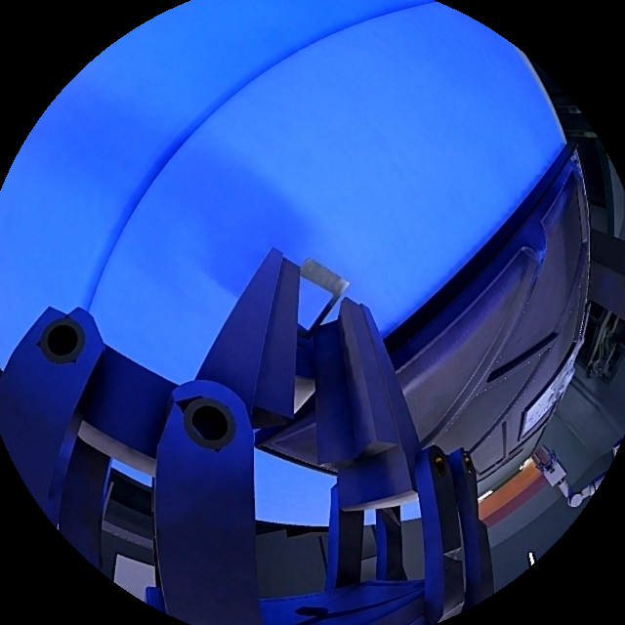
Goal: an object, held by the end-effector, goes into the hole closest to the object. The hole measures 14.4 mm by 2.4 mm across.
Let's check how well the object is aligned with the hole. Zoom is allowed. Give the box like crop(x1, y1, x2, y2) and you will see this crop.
crop(230, 240, 360, 370)
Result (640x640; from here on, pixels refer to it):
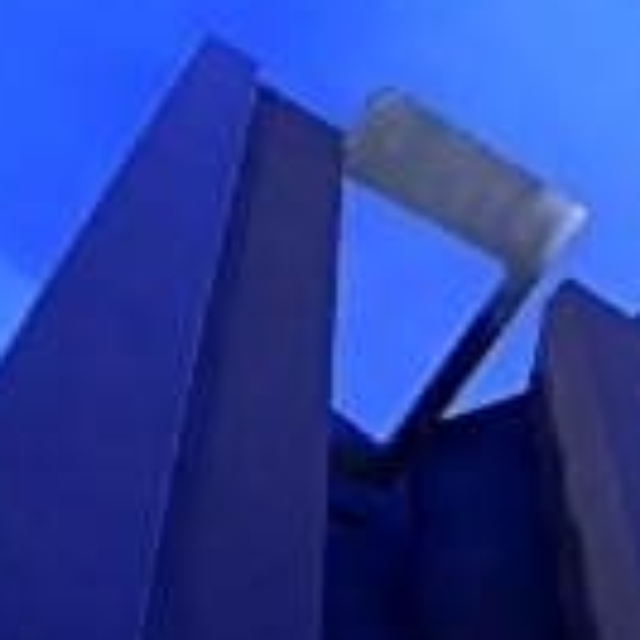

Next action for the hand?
Tilt the object's rear end 3 deg to the near side, pivoting on its leading end. Twist it 18 deg clockwise, as seen from its rear end. Shift the object 2.0 mm left and 2.6 mm to the near side. Then slide it straight in.

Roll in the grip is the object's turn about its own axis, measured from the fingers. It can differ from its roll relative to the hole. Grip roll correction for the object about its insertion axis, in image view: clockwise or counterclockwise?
clockwise

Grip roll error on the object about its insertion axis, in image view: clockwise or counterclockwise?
counterclockwise

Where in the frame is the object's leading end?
(326, 469)

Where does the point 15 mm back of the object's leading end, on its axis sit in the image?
(429, 322)

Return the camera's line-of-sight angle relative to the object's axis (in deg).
69

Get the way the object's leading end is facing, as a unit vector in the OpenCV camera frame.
[-0.56, 0.80, 0.24]

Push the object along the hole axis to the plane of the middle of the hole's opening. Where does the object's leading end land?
(311, 490)

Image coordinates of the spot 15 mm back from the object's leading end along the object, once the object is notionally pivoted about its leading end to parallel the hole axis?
(428, 323)
